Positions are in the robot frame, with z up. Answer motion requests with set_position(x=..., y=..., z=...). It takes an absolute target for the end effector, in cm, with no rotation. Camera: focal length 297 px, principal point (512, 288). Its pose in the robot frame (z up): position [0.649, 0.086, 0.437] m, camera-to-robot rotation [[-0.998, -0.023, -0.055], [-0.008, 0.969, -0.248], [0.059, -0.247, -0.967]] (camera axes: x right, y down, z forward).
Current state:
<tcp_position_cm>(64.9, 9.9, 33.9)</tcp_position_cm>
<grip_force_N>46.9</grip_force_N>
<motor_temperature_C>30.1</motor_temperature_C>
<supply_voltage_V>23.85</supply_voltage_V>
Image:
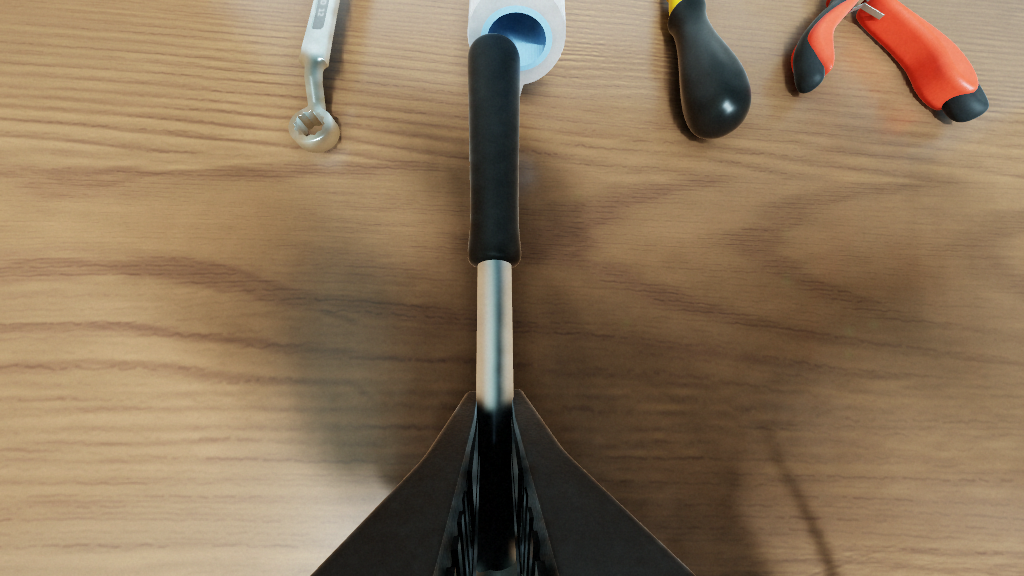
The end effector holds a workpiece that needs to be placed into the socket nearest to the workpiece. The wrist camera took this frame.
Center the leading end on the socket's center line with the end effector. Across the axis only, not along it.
set_position(x=64.1, y=9.9, z=34.2)
